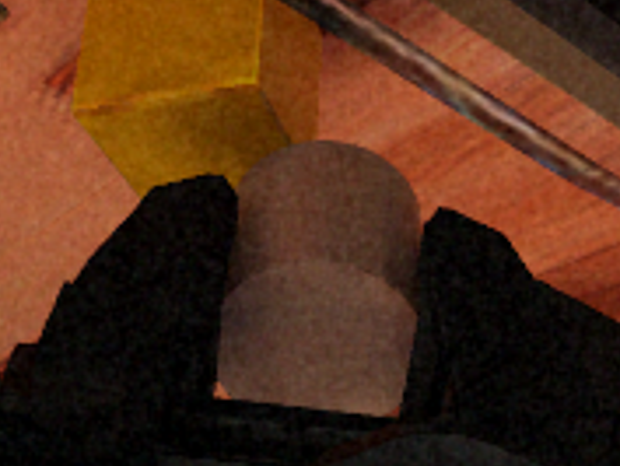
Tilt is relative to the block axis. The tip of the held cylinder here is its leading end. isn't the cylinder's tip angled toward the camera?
no

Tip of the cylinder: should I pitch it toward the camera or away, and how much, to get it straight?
Toward, 27°

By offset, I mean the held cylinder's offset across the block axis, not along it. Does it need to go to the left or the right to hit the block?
left

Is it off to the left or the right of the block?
right

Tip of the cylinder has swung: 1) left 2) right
2

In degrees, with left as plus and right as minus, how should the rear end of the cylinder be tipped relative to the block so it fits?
-2°

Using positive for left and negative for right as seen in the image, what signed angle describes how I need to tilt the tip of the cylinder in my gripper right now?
2°

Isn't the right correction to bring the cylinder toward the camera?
Yes
